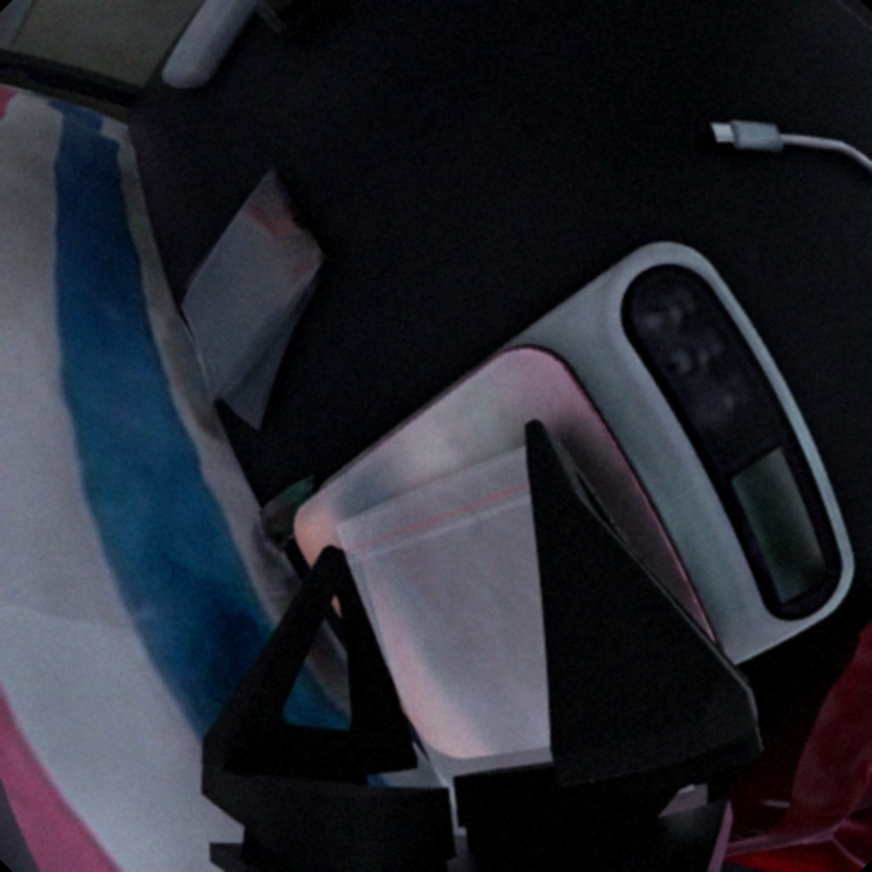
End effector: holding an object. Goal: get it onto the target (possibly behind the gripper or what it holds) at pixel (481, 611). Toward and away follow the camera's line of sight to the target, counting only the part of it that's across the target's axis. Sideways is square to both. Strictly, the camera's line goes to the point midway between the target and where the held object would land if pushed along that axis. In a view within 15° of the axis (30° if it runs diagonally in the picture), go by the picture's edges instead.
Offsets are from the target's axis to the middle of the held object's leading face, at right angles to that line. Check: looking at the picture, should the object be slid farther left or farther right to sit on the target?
Farther left
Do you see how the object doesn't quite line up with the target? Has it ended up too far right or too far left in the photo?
It's ended up too far right.
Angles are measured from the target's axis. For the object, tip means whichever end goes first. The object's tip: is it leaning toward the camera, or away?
away
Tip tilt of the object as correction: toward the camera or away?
As correction, the tip should be tilted 9° toward the camera.
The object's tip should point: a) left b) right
a
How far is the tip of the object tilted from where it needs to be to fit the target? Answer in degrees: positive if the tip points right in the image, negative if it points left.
+11°
